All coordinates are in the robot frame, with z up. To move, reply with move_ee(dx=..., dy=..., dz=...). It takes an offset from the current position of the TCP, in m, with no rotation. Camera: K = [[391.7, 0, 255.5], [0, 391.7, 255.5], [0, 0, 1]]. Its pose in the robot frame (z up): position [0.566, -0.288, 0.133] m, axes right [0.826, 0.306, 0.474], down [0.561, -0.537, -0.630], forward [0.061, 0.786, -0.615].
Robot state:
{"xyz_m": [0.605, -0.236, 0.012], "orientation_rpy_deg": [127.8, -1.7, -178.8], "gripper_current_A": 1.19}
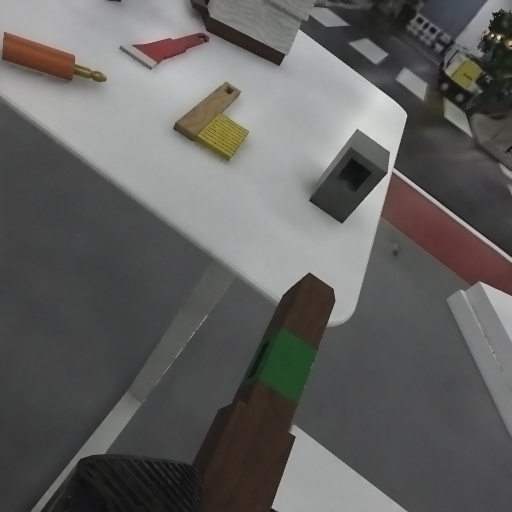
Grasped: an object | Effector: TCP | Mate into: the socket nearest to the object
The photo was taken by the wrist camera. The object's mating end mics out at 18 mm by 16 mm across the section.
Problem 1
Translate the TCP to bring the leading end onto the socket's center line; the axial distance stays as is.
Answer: move_ee(dx=0.003, dy=0.000, dz=0.000)
